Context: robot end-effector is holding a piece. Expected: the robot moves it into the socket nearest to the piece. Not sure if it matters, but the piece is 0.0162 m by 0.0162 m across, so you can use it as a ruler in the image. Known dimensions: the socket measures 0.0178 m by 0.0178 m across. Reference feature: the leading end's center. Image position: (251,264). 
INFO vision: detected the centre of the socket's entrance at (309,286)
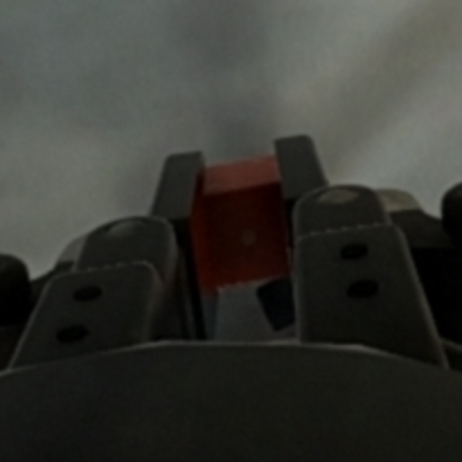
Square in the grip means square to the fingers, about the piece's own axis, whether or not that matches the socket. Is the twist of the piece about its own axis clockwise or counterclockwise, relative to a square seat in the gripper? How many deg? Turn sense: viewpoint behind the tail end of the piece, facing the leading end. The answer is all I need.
Counterclockwise, 5 degrees
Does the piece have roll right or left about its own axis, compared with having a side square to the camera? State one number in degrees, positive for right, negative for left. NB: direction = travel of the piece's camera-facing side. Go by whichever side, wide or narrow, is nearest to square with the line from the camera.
1
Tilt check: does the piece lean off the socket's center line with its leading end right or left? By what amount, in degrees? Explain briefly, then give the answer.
Leading end at (251,264)
10 mm back along its center line: (242,209)
If it were straight, that would be at (228,214)
The difference has a component of 15.4 px right
At about 6.01 px/mm, that's 15.4 / 6.01 = 2.6 mm
Its tail end leans asin(2.6 / 10) = 15° that way, so its leading end points left
=> Left, 15 degrees
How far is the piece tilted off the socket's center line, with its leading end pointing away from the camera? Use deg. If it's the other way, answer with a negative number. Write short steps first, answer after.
If it were straight, the piece would be seen about 65° from end-on
It's seen about 67° from end-on
Its tail end leans 67 - 65 = 2° away from the camera, so its leading end points toward the camera
=> -2
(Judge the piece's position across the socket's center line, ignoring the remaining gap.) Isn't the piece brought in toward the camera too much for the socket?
Yes
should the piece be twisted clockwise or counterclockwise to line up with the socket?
counterclockwise
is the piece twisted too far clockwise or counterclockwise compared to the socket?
clockwise
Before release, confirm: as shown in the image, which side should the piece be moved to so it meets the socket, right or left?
Right
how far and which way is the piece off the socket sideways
7.3 mm left
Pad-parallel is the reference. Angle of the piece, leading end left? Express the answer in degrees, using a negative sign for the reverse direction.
-1
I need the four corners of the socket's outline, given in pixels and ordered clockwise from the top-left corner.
(253,289), (340,244), (369,284), (273,334)
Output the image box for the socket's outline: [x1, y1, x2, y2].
[253, 244, 369, 334]
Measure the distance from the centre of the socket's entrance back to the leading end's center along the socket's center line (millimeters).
9.3 mm
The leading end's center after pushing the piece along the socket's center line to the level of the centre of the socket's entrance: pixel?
(273,310)
